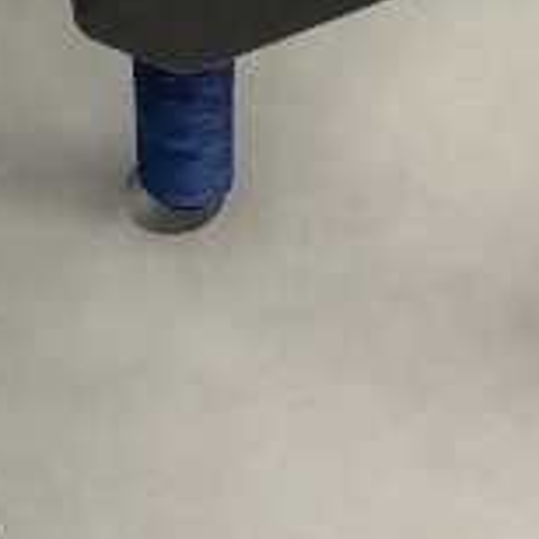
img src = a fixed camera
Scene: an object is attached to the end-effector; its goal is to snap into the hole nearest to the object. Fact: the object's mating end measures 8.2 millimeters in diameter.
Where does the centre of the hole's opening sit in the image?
(171, 193)
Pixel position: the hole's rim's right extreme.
(223, 190)
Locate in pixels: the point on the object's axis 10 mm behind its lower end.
(183, 92)
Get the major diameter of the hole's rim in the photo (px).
104
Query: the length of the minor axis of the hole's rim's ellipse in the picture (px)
78
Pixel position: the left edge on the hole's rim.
(119, 196)
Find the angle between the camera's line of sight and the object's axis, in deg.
43
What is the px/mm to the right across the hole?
11.5
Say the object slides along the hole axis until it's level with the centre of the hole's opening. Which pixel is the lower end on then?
(187, 202)
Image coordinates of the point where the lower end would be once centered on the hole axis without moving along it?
(170, 168)
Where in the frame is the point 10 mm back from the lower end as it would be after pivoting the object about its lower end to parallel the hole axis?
(181, 94)
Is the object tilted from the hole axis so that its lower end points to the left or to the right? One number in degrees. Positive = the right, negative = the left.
-1
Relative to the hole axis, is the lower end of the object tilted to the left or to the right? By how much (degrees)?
1° left
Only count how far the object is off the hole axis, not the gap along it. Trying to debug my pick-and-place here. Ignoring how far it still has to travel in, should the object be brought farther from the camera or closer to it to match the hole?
Farther
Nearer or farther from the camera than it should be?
nearer
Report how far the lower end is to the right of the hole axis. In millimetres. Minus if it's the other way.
1.3
